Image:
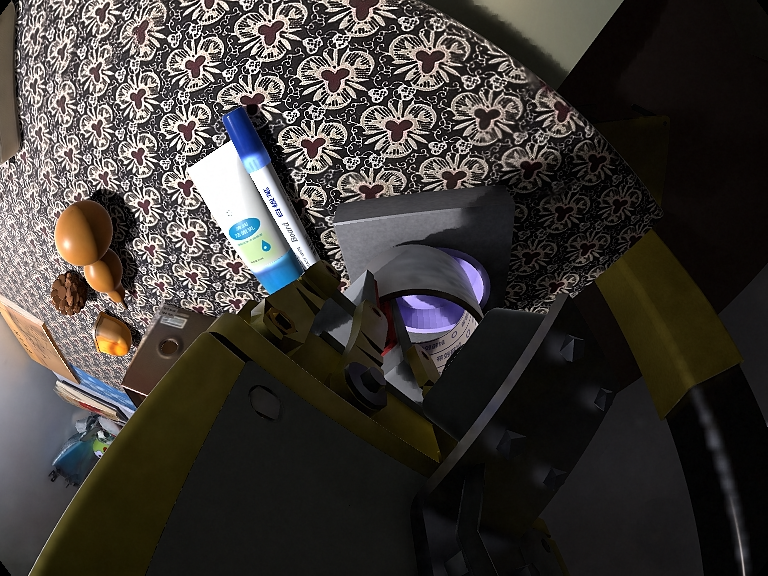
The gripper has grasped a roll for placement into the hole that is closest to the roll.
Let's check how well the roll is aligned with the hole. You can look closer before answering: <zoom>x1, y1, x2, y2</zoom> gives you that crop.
<zoom>330, 140, 610, 420</zoom>
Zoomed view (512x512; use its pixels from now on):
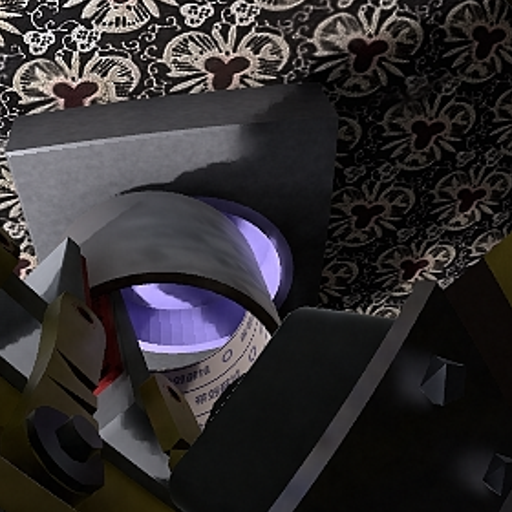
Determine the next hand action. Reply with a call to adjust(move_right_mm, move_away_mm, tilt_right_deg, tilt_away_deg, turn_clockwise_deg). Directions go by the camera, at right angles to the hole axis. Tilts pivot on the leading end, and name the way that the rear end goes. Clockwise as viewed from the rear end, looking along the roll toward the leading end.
adjust(12.3, 17.3, 0, 17, 0)
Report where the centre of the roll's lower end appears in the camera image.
x=153, y=291
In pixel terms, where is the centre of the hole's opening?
x=185, y=285
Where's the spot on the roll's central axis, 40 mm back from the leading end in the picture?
x=155, y=354
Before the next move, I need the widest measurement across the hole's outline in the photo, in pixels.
193 px
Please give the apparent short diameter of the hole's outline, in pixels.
136 px
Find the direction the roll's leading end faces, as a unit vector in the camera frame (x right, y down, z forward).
[0.07, -0.46, 0.89]
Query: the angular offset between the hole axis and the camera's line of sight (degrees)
46°
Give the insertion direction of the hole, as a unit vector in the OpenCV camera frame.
[0.02, -0.69, 0.72]
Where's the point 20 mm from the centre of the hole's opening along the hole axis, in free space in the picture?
x=189, y=322
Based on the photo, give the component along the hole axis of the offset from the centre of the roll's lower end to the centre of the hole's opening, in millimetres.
18.5 mm
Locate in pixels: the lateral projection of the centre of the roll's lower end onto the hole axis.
x=188, y=319
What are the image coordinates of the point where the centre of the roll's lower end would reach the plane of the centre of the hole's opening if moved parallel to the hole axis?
x=151, y=257
